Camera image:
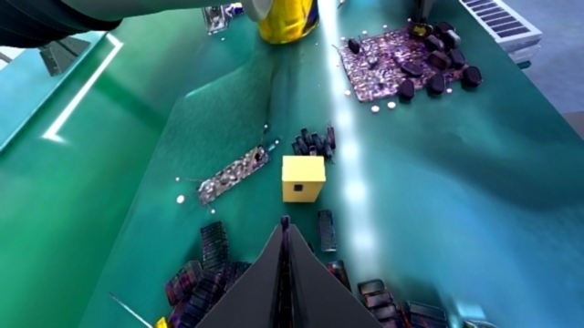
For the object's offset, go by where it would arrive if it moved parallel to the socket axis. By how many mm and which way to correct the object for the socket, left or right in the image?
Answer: 8 mm right
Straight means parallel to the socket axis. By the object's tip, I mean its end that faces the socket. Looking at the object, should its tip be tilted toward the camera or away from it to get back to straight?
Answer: away
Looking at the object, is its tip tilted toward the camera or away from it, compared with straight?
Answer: toward
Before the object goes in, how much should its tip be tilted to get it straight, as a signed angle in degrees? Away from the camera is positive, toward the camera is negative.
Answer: +6°
